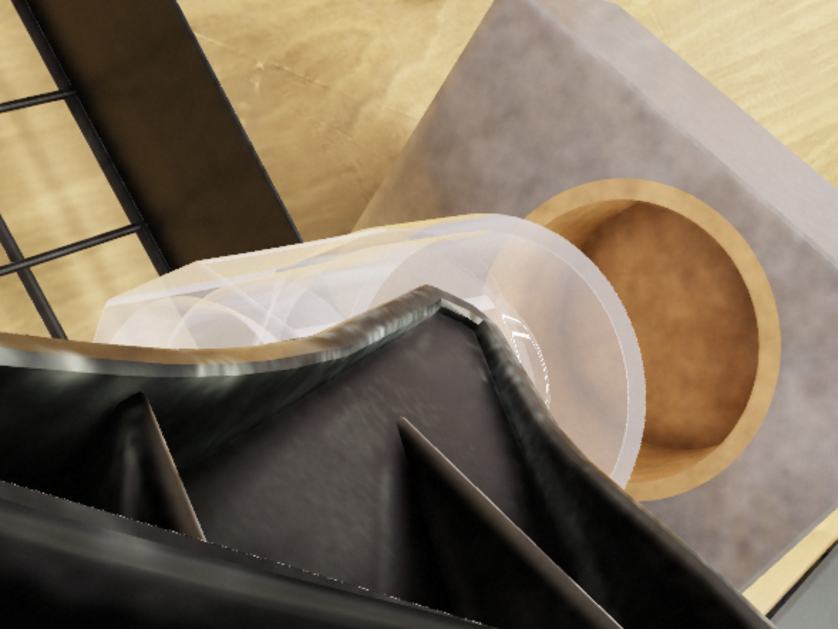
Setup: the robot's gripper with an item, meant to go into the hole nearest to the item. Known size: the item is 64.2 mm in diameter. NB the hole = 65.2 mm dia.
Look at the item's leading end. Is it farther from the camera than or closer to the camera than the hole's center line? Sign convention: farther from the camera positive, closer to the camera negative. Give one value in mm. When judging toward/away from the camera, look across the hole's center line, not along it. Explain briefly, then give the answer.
Leading end at [478, 394], hole at [616, 344]
Gap along the axis ≈ 66.4 mm
Pushed straight in, it lands at [627, 344]
Its miss has a component of 11.0 px closer to the camera
Scale that way ≈ 4.06 px/mm
Offset = 11.0 / 4.06 = 2.7 mm
Final answer: -2.7
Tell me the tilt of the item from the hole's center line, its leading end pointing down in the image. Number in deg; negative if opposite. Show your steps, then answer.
Leading end at [478, 394]
10 mm back along its center line: [449, 399]
If it were straight, that would be at [449, 403]
The difference has a component of 4.4 px up in the image
At about 5.73 px/mm, that's 4.4 / 5.73 = 0.8 mm
Its tail end leans asin(0.8 / 10) = 5° that way, so its leading end points down in the image
Final answer: 5
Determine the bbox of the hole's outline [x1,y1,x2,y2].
[493, 199, 759, 482]
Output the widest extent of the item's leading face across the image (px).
355 px
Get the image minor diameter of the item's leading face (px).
304 px
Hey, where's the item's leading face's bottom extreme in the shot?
[527, 565]
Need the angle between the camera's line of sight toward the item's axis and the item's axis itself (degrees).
32 deg
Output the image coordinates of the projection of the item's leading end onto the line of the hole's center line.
[465, 394]
